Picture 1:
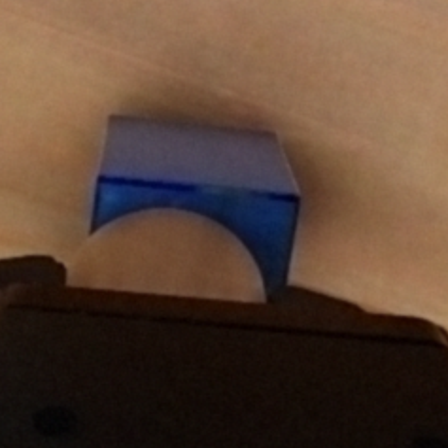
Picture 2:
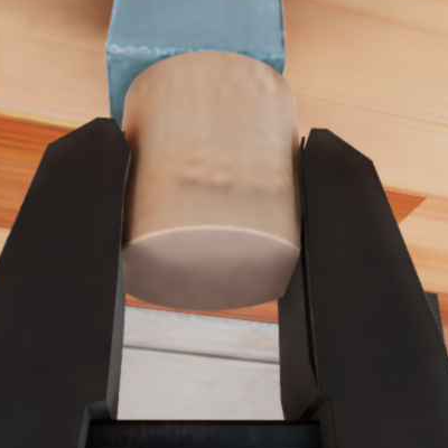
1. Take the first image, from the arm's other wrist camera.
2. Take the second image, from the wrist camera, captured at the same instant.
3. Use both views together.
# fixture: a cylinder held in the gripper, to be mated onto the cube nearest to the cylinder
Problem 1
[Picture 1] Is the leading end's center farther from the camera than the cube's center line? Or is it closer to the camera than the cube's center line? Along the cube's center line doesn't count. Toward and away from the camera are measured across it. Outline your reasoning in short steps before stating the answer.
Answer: Picture 1: leading end at [162, 303], cube at [186, 285]
Picture 2: leading end at [210, 104], cube at [192, 110]
Let g be the gap along the axis, d the offset away from picture 1's camera, and s the offset to the right in picture 1
s ≈ -3.4 mm
In picture 1 it looks 2.2 mm out along the axis: 0.47 g + 0.88 d + 0.02 s = 2.2
In picture 2 it looks -1.2 mm out along the axis: 0.8 g - 0.6 d + 0.07 s = -1.2
Solving: g = 0.5 mm, d = 2.3 mm
=> Farther

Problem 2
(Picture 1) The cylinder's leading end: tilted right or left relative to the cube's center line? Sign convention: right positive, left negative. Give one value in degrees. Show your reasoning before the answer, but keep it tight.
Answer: Leading end at [162, 303]
10 mm back along its center line: [160, 340]
If it were straight, that would be at [161, 341]
The difference has a component of 0.9 px left
At about 7.66 px/mm, that's 0.9 / 7.66 = 0.1 mm
Its tail end leans asin(0.1 / 10) = 1° that way, so its leading end points right
=> +1

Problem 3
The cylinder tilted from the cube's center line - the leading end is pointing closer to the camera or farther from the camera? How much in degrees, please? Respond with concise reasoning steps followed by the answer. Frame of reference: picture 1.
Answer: If it were straight, the cylinder would be seen about 29° from end-on
It's seen about 28° from end-on
Its tail end leans 29 - 28 = 1° closer to the camera, so its leading end points farther from the camera
=> Farther, 1°
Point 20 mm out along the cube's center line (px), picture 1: [189, 365]
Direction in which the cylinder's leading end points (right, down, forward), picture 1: [-0.08, -0.18, 0.98]
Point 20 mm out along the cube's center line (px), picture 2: [187, 213]
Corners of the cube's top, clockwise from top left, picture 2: [102, 47], [288, 58], [264, 162], [111, 155]
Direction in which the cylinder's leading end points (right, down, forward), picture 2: [-0.02, -0.76, 0.65]
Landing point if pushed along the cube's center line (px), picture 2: [210, 102]
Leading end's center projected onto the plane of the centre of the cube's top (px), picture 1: [162, 301]
